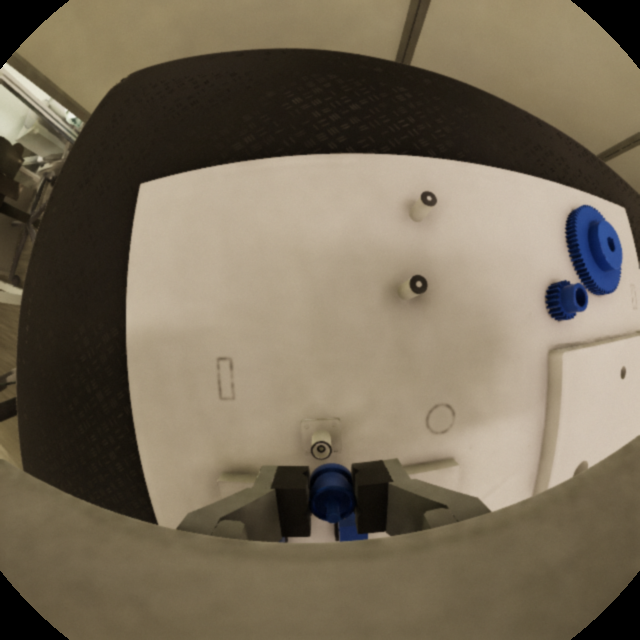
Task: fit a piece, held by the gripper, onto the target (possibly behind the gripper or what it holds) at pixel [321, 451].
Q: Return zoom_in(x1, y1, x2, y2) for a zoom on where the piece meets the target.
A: zoom_in(260, 410, 400, 550)
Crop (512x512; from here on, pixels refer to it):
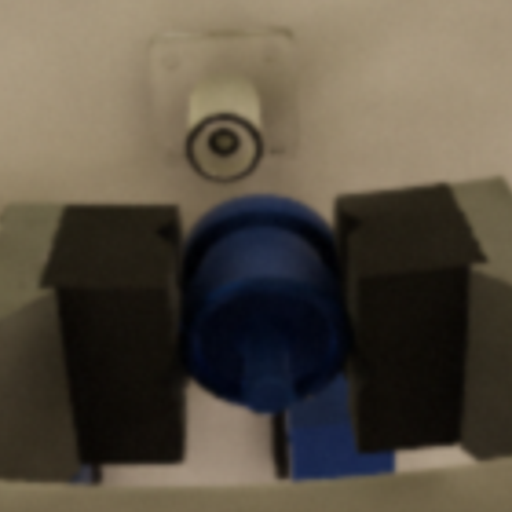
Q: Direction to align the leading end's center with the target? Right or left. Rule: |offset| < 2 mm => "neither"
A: left
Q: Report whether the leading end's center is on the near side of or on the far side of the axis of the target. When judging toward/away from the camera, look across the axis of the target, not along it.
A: far side
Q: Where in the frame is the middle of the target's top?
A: [224, 149]
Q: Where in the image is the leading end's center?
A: [259, 260]
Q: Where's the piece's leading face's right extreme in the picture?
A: [340, 256]
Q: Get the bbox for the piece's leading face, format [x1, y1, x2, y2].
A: [179, 192, 340, 324]
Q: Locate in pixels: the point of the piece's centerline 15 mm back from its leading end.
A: [265, 348]
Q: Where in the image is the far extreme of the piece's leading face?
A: [261, 324]
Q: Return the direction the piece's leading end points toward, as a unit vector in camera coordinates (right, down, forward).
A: [0.01, 0.06, 1.00]
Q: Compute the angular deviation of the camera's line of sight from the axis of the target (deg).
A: 23.0 deg
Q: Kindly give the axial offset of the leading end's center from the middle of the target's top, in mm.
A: 20 mm
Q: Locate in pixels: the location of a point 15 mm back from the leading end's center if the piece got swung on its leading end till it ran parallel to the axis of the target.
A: [265, 348]
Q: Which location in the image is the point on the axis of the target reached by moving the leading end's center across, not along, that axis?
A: [223, 233]
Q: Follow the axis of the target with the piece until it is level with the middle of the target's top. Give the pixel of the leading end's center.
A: [254, 174]
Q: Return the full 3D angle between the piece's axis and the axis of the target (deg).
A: 0.1 deg
